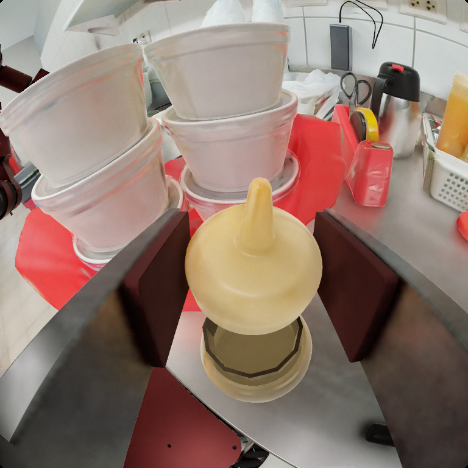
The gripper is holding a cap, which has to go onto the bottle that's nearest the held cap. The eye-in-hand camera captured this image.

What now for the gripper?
Tilt the cap's top 6° left and 6° away from the camera, pivoting on its leading end. Move the cap 3 mm left and 14 mm towards the camera. Then guide it straight on.
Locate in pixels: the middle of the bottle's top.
(251, 327)
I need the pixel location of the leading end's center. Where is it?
(252, 275)
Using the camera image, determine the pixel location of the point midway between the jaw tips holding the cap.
(252, 244)
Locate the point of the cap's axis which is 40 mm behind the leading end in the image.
(260, 185)
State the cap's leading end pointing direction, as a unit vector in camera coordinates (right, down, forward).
[0.02, 0.60, 0.80]
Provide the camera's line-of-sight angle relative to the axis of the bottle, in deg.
19°
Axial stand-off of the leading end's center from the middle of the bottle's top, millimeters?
12 mm
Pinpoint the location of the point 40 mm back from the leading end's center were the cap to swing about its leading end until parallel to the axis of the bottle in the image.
(237, 176)
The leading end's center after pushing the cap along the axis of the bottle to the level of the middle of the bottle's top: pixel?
(254, 292)
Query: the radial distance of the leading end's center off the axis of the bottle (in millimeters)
15 mm
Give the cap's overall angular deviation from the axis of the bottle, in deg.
9°
